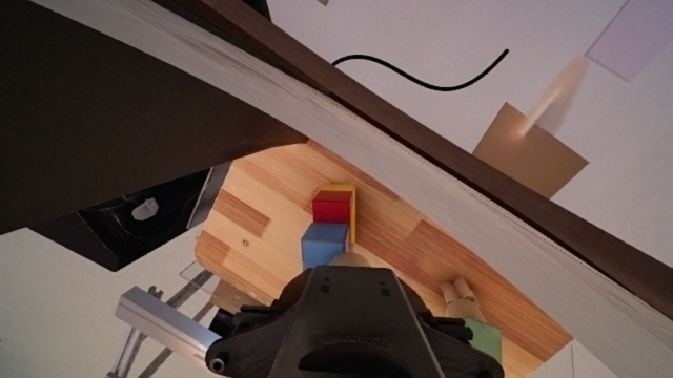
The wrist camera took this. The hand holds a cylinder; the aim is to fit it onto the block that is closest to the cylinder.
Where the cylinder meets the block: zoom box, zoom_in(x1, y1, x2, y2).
zoom_in(270, 190, 450, 370)
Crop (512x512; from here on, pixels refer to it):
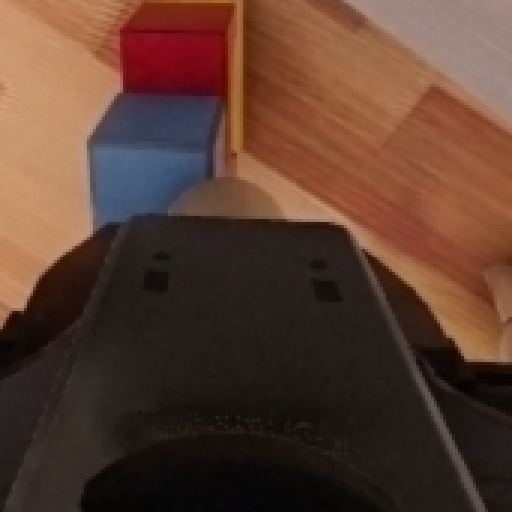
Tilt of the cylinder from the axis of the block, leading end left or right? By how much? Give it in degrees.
left, 3°
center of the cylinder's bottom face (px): [226, 238]
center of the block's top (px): [149, 198]
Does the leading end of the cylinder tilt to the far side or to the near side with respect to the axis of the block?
far side
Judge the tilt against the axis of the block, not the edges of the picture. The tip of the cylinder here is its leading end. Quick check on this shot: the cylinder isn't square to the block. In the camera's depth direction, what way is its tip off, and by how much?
Away from the camera, 13°
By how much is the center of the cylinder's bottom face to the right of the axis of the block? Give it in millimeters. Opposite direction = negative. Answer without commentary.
19.6
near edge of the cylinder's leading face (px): [242, 177]
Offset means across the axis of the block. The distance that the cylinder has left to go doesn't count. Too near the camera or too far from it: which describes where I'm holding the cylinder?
Too far from it.
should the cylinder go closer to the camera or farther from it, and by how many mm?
closer to the camera, 1.4 mm
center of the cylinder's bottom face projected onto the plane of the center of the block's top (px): [228, 227]
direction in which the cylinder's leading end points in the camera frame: [0.05, -0.07, 1.00]
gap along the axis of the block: 4.0 mm
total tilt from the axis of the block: 13°
